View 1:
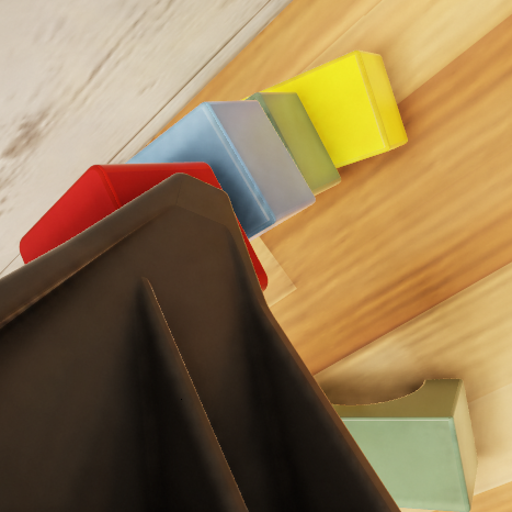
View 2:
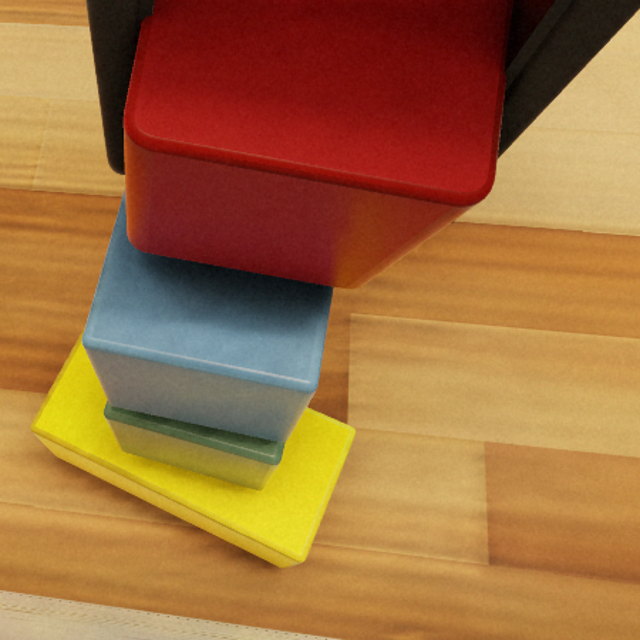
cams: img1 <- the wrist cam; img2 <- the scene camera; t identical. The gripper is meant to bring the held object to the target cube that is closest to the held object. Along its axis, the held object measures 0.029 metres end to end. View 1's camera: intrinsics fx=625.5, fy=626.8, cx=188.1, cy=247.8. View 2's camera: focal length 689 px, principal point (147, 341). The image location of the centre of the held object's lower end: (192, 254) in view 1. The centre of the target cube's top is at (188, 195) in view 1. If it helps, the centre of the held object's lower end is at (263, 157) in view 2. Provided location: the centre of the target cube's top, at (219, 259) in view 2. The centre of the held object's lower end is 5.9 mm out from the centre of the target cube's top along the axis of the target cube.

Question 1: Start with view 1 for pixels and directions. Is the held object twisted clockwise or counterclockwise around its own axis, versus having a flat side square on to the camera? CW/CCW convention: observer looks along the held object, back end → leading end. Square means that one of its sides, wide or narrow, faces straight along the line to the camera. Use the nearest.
counterclockwise
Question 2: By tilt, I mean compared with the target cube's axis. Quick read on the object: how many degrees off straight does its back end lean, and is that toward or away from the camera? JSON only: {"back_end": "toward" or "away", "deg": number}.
{"back_end": "away", "deg": 9}
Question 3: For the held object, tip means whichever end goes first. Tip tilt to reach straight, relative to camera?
9° away from the camera.
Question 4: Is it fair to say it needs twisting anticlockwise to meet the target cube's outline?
No
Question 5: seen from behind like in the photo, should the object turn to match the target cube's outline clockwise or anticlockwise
clockwise
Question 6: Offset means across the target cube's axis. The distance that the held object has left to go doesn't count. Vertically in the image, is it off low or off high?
Low
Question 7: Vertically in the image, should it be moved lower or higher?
Higher
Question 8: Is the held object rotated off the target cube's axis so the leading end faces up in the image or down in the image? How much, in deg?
down, 9°
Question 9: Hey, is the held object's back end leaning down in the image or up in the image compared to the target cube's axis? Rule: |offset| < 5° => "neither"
up
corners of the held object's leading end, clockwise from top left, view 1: (123, 228), (207, 156), (274, 285), (178, 345)
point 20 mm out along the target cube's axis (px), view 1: (137, 211)
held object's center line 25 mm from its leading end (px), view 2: (317, 36)
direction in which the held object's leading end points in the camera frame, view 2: [-0.02, 0.15, 0.99]
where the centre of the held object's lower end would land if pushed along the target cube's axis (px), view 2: (259, 185)
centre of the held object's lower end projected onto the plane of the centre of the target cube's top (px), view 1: (204, 248)
